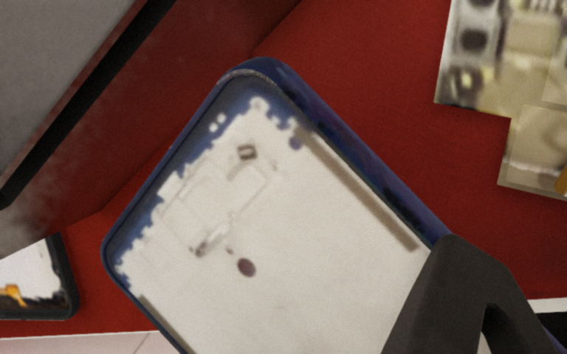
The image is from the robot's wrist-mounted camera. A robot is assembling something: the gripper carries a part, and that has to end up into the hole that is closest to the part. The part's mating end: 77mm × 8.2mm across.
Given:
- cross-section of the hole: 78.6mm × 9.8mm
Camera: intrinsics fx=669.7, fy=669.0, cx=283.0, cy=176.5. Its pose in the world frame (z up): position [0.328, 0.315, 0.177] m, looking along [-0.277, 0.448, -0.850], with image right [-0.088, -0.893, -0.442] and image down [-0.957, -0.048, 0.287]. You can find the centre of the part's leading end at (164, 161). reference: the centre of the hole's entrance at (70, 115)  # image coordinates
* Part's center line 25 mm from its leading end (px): (242, 244)
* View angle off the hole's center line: 72°
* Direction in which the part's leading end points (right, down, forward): [-0.69, -0.72, 0.05]
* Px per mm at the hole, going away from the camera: 1.5
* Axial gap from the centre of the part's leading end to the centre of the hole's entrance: 18.7 mm
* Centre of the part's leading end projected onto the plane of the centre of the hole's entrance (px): (112, 95)

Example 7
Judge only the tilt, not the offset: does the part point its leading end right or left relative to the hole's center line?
Left

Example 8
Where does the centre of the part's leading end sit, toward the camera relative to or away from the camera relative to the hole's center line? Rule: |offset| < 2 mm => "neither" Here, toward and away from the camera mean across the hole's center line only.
Away

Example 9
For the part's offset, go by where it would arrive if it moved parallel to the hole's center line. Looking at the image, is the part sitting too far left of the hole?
No

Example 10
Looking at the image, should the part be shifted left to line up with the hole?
Yes

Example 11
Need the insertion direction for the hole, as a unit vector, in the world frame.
[0.79, 0.62, 0.00]

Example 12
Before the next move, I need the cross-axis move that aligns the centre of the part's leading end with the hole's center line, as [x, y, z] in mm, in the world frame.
[-2.3, 3.0, 10.3]

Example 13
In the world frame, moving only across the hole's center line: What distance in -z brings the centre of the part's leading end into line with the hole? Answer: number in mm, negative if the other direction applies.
-10.3

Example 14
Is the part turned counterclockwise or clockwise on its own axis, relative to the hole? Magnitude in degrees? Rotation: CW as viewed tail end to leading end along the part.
Counterclockwise, 7°

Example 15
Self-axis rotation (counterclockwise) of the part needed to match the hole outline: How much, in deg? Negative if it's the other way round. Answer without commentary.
-7

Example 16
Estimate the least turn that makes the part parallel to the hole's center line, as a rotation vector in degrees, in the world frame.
[-2, 2, -4]
